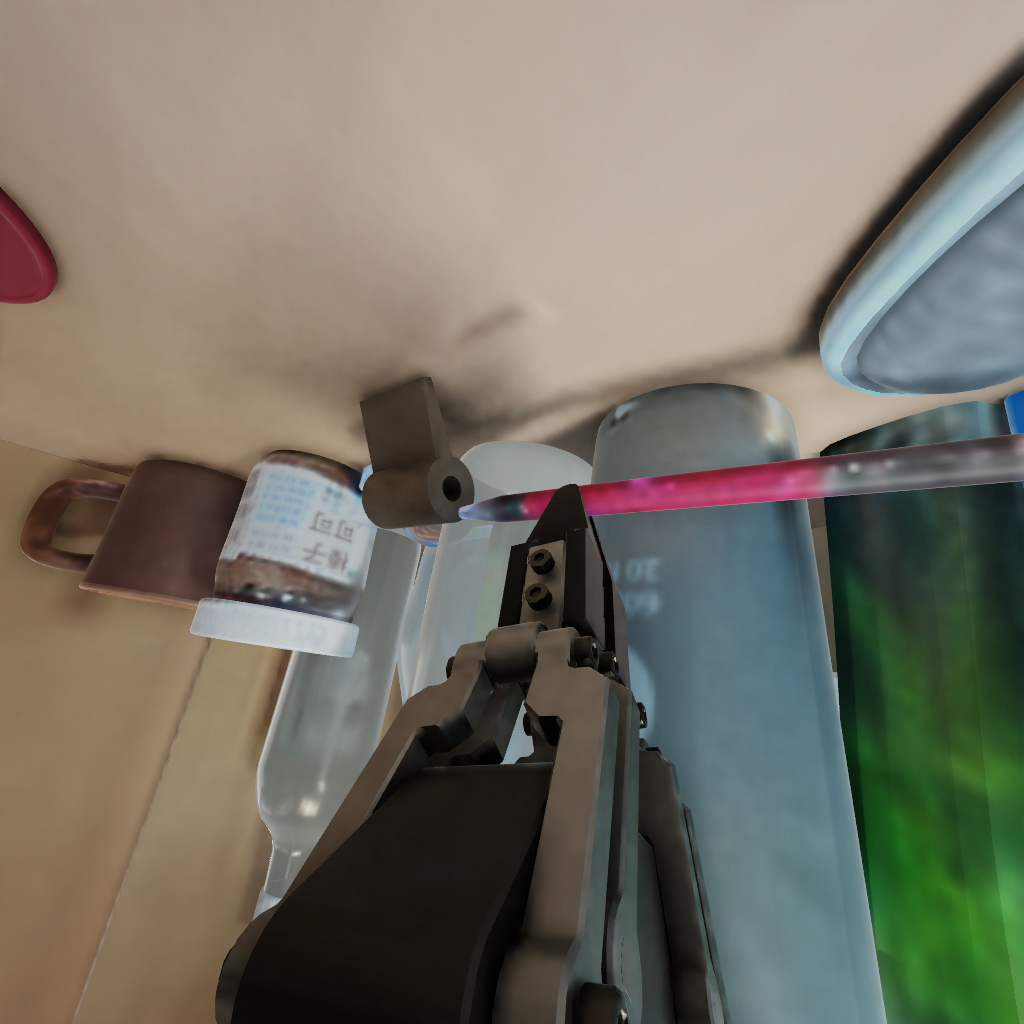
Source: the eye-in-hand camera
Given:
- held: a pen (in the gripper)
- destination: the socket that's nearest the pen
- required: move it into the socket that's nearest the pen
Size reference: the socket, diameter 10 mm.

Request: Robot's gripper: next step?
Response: Swing the pen's rear end 5° nearer to the camera, pivoting on its leading end. Move the pen 9.7 mm toward the top of the picture and 3.1 mm further from the camera. Then guide it straight in.
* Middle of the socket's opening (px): (452, 488)
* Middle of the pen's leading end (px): (462, 512)
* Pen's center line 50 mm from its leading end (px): (586, 500)
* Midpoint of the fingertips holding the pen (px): (573, 494)
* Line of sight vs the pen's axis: 52°
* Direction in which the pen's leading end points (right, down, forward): [-0.85, 0.08, 0.53]
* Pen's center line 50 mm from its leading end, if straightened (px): (579, 498)
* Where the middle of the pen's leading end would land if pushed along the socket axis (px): (450, 514)
